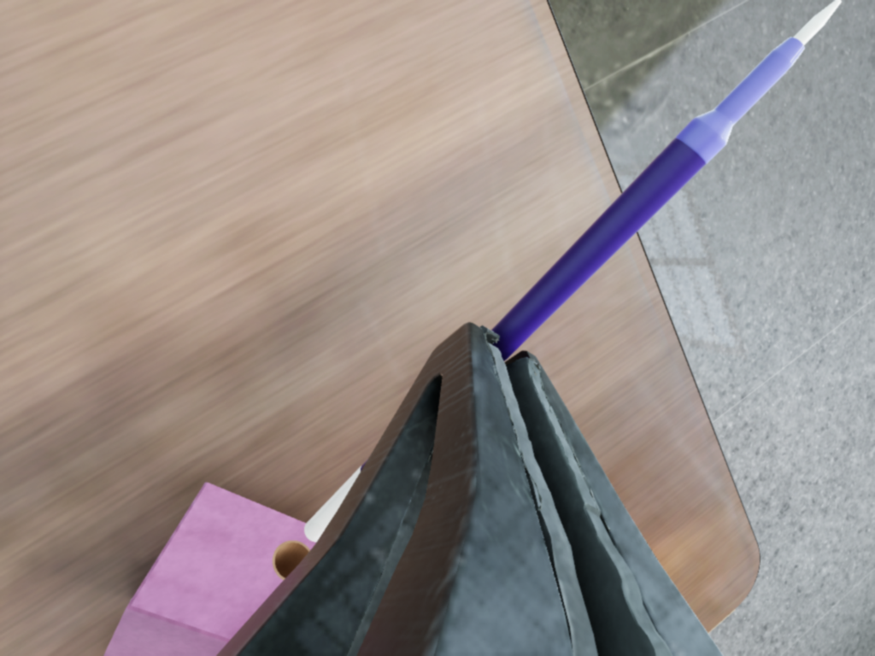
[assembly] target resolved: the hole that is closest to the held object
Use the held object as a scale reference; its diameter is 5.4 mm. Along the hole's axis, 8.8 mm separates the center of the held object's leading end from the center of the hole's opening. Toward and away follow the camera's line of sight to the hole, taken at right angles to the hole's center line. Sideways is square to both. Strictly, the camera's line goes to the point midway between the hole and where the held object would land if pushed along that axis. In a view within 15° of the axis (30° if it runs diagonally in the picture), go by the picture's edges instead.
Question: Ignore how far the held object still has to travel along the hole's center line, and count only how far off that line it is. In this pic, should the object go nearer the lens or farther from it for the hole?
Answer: Nearer

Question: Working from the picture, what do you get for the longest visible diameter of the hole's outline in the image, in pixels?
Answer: 38 px

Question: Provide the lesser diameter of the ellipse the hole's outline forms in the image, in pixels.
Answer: 36 px

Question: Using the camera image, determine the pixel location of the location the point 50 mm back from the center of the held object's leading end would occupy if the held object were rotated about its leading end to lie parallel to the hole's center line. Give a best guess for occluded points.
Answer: (420, 390)

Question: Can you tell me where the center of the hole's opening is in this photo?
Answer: (293, 560)

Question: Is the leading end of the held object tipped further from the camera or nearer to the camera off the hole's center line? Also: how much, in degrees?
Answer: 0°

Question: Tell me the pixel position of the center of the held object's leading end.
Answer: (314, 530)

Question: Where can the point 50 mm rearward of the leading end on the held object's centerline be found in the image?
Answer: (437, 406)

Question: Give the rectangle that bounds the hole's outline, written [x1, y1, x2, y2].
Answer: [274, 542, 311, 580]

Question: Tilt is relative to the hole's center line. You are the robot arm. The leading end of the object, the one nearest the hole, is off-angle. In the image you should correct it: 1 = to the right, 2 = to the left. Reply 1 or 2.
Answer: 1

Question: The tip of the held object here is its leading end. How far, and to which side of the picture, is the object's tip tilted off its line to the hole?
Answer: 5° to the left

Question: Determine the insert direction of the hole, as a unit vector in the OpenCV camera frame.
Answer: [-0.52, 0.73, 0.44]

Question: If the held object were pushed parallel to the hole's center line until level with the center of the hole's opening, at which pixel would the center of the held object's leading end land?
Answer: (300, 549)
